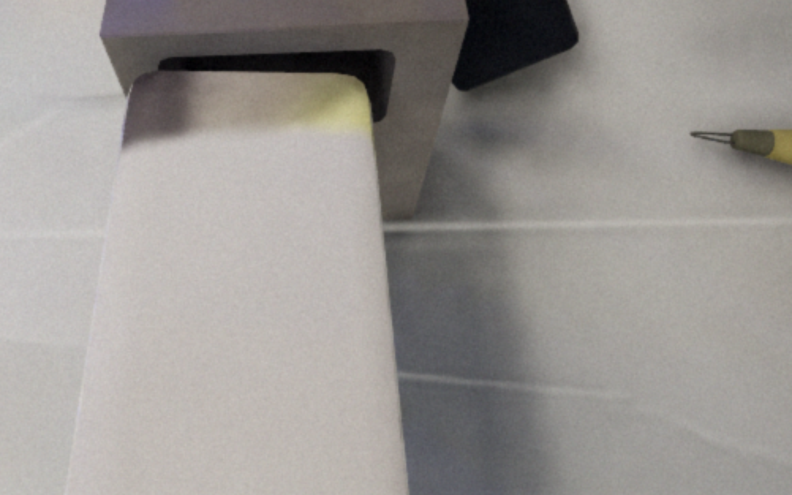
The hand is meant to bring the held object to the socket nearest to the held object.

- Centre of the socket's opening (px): x=276, y=92
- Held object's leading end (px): x=248, y=101
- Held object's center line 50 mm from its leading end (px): x=243, y=288
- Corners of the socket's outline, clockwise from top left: x=153, y=57, x=397, y=48, x=385, y=123, x=176, y=128
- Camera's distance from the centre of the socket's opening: 17.9 cm
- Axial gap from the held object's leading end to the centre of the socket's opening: 5.5 mm
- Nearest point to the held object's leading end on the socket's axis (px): x=276, y=109
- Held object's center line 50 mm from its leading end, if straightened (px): x=241, y=289
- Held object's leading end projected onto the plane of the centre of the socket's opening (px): x=248, y=84
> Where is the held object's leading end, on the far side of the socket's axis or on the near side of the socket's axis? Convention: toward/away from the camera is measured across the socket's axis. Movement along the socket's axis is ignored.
Near side
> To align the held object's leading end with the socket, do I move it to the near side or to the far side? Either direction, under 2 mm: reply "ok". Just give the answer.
Far side
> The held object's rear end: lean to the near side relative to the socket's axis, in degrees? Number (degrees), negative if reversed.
1
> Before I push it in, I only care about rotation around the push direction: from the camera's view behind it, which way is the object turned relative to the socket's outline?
Clockwise
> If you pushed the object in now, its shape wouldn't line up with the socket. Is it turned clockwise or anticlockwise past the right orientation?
It's turned clockwise past it.
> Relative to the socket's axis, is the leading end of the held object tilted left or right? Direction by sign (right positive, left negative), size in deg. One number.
0
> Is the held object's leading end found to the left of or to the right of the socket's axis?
Left
